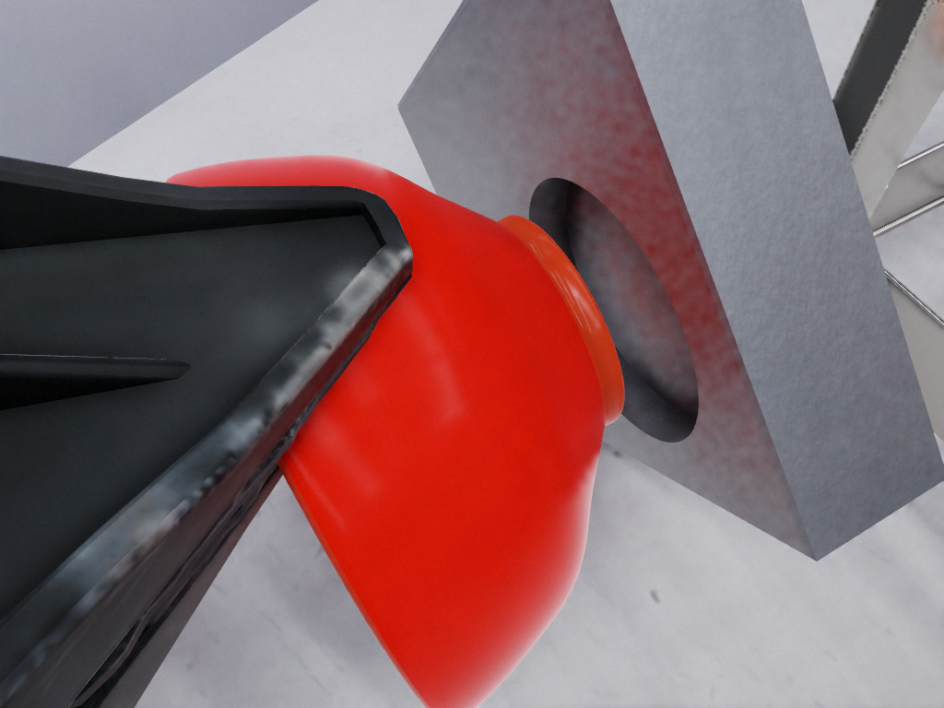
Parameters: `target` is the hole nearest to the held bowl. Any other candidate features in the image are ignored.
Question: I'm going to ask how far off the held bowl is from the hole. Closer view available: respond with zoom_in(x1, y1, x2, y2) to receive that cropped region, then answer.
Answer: zoom_in(290, 80, 850, 640)
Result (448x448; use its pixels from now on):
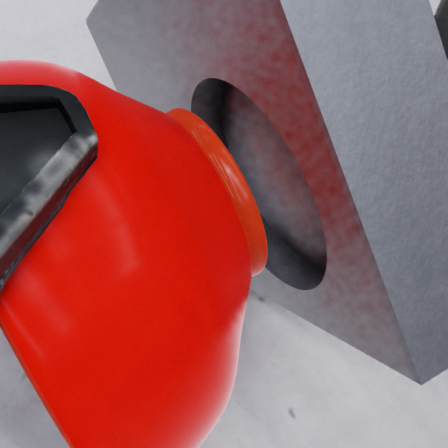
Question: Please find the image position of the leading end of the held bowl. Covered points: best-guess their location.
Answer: (215, 191)
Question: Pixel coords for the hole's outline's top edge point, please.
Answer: (196, 86)
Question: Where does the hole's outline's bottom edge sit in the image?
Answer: (304, 290)
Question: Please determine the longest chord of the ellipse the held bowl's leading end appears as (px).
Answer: 185 px
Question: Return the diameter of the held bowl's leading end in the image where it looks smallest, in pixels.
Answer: 59 px
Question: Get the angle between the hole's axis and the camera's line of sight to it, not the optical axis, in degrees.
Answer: 69°
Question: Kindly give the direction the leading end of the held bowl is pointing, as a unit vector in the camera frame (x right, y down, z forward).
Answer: [0.87, -0.45, 0.18]
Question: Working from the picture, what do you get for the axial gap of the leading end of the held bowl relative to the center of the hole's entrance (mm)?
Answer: 8 mm
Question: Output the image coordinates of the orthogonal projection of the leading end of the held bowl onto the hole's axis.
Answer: (223, 201)
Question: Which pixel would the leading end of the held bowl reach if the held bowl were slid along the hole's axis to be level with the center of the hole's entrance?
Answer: (241, 177)
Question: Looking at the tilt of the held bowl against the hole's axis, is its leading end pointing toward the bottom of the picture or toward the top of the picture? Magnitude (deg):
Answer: 0°
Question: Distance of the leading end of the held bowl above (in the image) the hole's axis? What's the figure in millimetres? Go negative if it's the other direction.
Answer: 3
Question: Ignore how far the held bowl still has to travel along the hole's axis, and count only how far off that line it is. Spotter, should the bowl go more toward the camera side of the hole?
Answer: Yes
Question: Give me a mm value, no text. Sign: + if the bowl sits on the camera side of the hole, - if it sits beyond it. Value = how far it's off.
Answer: -2
